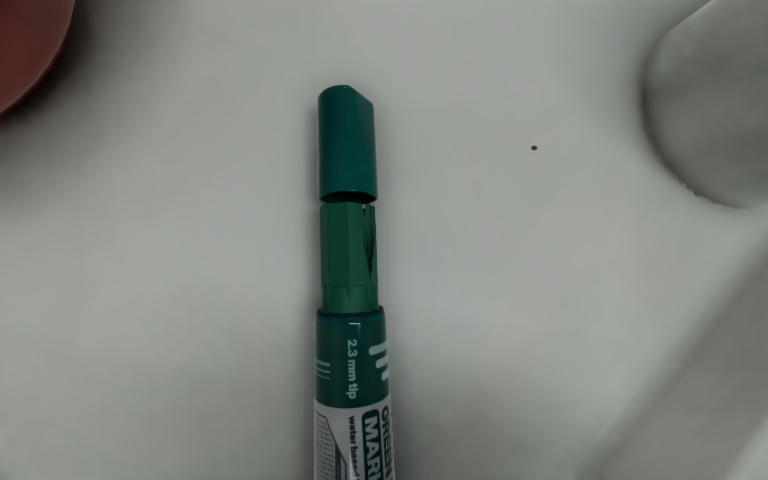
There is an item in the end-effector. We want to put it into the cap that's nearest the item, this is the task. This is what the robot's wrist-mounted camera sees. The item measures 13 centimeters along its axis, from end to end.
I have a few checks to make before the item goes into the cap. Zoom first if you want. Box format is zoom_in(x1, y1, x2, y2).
zoom_in(220, 60, 490, 330)
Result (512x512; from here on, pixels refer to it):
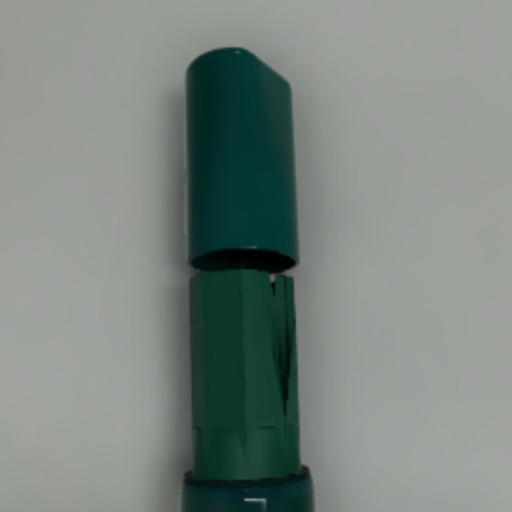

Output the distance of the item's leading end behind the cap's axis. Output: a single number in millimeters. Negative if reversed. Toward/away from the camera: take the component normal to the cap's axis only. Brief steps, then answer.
Leading end at [242, 278], cap at [243, 263]
Gap along the axis ≈ 3.4 mm
Pushed straight in, it lands at [241, 255]
Its miss has a component of 7.6 px toward the viewer
Scale that way ≈ 1.59 px/mm
Offset = 7.6 / 1.59 = 4.8 mm
So: -4.8

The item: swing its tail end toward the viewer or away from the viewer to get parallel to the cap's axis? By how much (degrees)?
Toward, 3°

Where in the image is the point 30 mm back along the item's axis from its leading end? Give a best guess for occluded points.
[247, 480]

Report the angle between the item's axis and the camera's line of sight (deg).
81°

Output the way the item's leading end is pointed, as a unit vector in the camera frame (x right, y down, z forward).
[-0.03, -1.00, 0.06]

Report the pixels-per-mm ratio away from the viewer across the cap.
1.5
